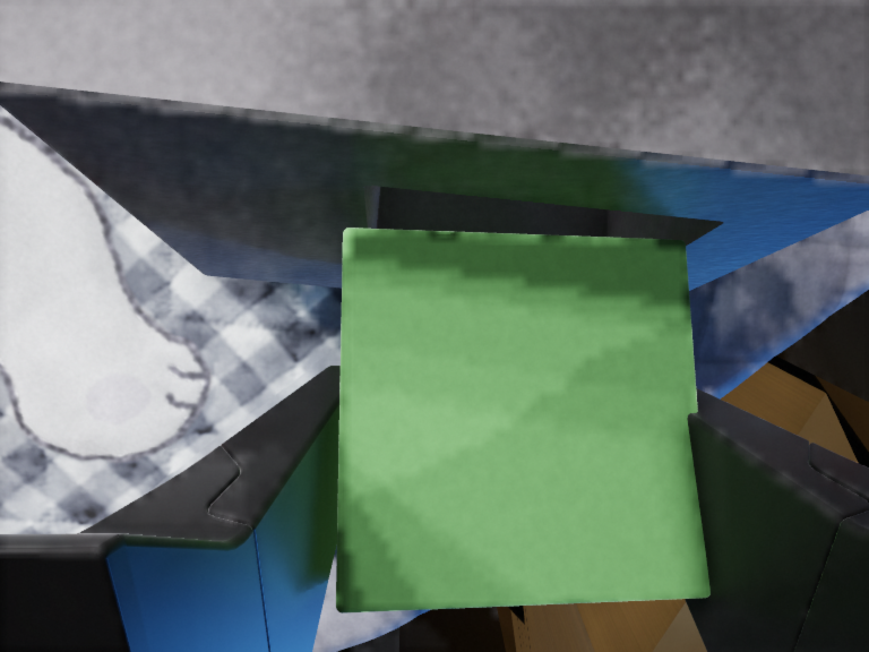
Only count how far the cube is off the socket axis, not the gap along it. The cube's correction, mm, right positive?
5 mm
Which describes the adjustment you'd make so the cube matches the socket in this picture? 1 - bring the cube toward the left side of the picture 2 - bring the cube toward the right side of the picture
2
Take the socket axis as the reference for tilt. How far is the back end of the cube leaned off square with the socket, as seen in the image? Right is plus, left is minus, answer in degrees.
5°
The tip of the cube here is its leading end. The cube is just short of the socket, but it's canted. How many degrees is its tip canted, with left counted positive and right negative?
+5°
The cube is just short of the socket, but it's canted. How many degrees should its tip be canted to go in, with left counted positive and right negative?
-5°
